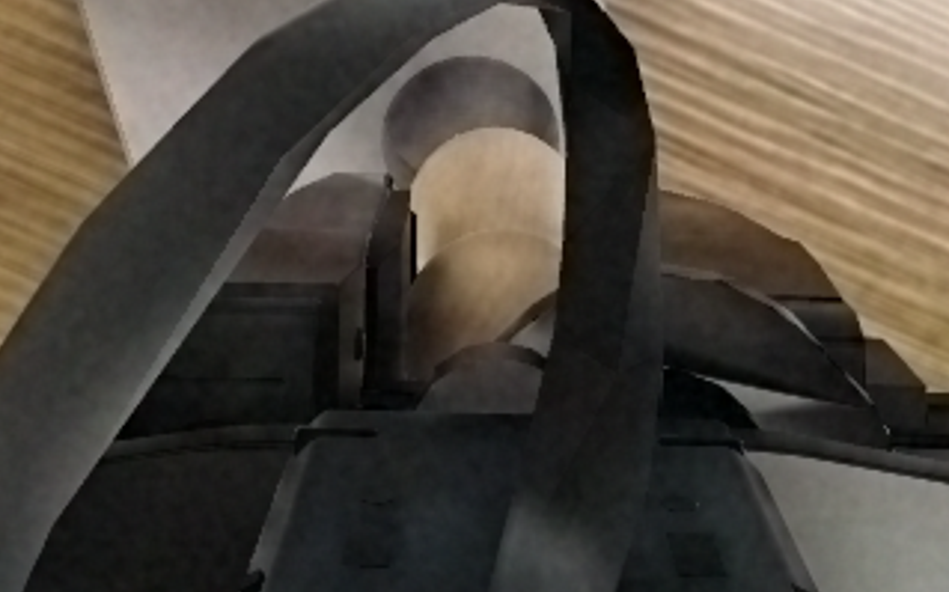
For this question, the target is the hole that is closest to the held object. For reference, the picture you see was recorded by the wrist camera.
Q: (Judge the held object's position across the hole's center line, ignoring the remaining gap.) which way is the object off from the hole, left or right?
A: right

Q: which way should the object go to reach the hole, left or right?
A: left

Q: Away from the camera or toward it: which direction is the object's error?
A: Away from the camera.

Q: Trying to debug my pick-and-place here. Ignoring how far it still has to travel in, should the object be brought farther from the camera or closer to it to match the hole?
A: Closer

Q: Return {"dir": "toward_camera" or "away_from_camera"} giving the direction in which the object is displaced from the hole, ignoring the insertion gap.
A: {"dir": "away_from_camera"}

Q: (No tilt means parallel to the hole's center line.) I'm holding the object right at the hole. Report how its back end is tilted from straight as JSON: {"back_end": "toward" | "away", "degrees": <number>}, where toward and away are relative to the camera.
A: {"back_end": "toward", "degrees": 16}

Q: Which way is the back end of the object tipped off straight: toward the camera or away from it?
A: The back end is tipped toward the camera.
